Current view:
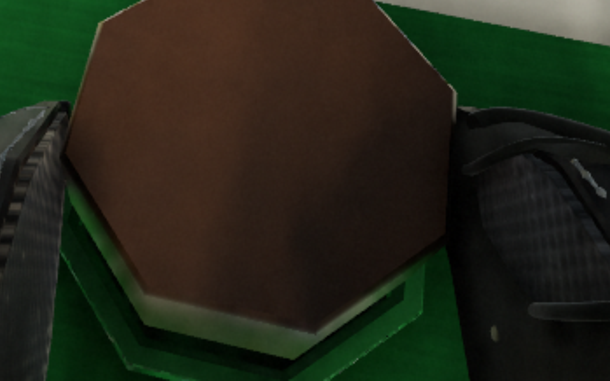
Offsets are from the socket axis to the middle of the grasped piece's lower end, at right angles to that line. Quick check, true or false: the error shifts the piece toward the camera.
True
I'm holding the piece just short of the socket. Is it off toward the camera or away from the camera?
It's off toward the camera.
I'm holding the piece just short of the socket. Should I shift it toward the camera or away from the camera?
I should shift it away from the camera.
